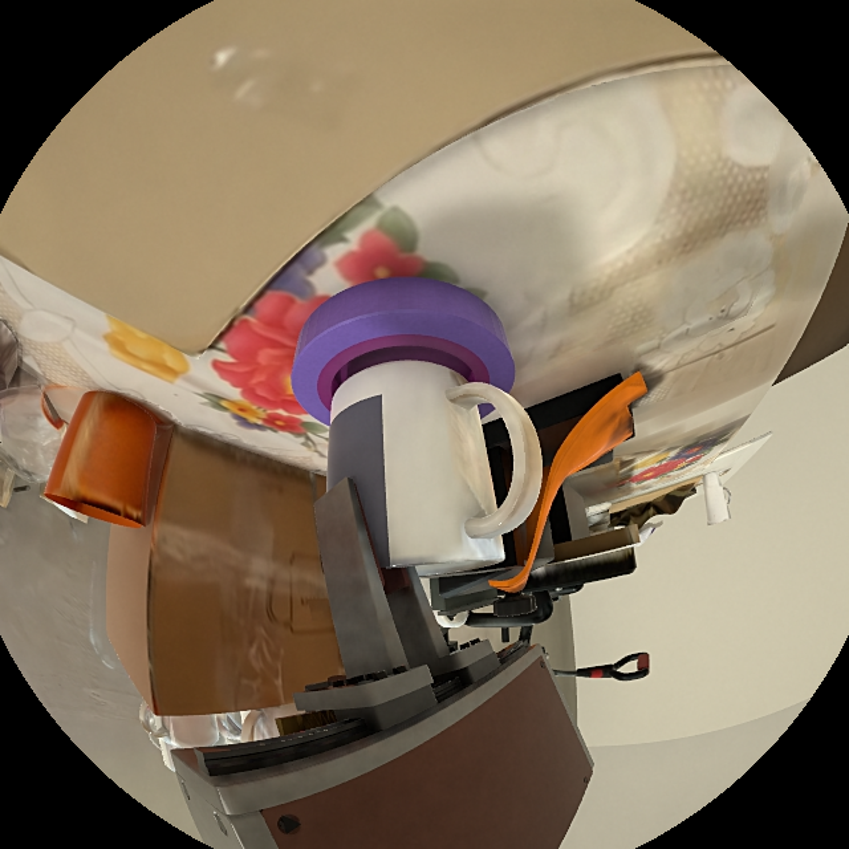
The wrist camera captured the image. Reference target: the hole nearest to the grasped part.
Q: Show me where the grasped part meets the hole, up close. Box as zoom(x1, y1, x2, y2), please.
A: zoom(190, 300, 530, 640)
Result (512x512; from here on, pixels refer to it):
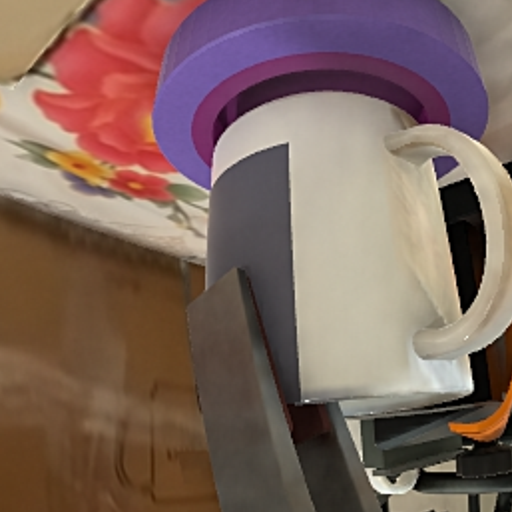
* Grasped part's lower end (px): (320, 153)
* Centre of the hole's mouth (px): (321, 141)
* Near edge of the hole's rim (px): (318, 69)
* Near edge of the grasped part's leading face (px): (317, 88)
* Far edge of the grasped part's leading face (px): (323, 200)
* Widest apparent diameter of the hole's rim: 218 px
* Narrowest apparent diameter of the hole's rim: 122 px
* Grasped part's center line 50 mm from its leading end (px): (330, 279)
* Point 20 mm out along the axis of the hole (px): (323, 188)
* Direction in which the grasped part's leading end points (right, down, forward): [-0.09, -0.87, 0.49]
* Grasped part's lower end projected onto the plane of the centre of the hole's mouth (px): (320, 146)
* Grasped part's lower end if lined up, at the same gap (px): (321, 148)
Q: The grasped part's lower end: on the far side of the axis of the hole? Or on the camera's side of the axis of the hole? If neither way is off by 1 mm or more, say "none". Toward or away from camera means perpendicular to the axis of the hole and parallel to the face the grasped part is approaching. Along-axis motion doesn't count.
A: Far side
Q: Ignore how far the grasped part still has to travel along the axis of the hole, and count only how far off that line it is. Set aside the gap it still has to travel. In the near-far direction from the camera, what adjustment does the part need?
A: Move it nearer the camera.
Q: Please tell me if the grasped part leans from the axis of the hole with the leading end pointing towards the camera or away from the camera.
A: Away
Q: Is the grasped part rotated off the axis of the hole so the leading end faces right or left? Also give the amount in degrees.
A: Left, 1 degree
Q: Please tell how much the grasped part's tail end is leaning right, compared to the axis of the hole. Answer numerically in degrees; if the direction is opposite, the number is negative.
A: 1
